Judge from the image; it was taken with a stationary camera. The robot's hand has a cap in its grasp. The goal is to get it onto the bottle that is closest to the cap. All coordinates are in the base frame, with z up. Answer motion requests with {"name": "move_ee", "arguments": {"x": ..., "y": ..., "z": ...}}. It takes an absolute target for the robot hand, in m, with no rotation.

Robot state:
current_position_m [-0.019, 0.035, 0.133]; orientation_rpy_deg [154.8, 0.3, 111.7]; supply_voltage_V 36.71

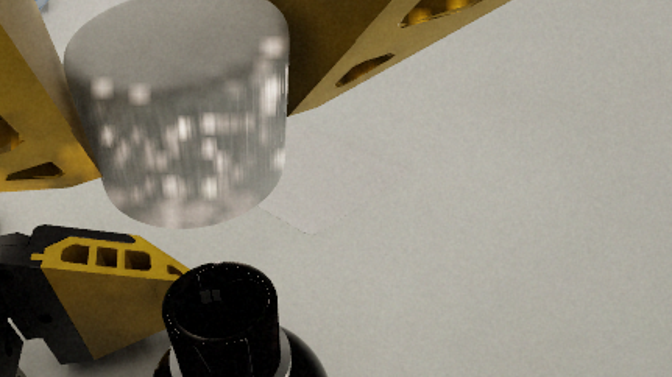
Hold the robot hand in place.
{"name": "move_ee", "arguments": {"x": -0.019, "y": 0.035, "z": 0.133}}
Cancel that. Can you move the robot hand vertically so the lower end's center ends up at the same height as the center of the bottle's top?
{"name": "move_ee", "arguments": {"x": -0.019, "y": 0.035, "z": 0.102}}
